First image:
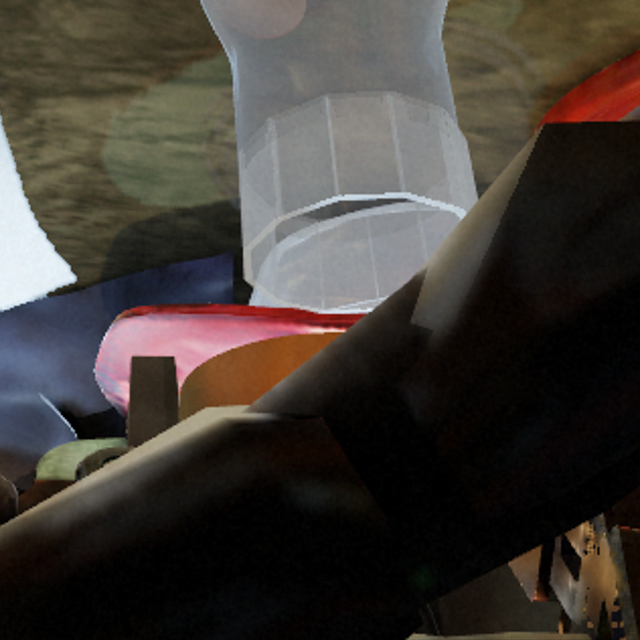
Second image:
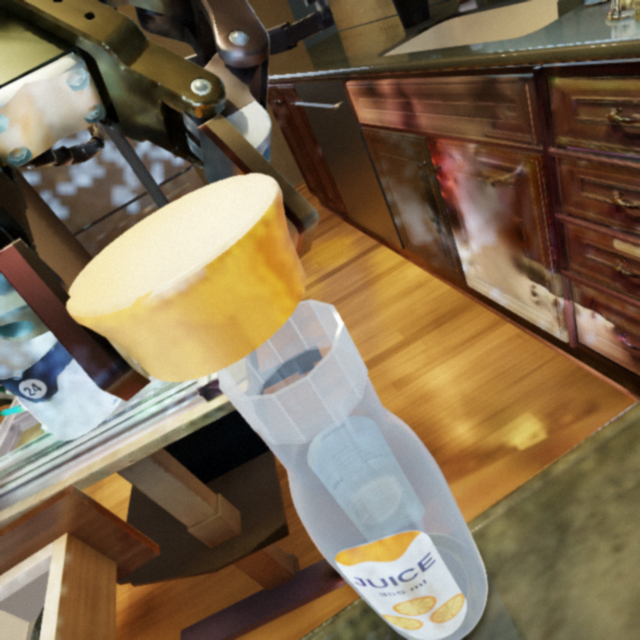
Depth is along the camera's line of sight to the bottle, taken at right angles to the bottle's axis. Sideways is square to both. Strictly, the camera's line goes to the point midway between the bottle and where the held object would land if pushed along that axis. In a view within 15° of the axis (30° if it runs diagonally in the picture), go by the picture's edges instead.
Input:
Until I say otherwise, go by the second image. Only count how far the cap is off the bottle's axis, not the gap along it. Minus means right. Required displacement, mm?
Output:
-7.0 mm

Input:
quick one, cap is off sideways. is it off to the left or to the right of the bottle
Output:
to the left

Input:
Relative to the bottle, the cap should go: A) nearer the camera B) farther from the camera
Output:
B

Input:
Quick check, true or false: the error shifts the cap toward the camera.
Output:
True
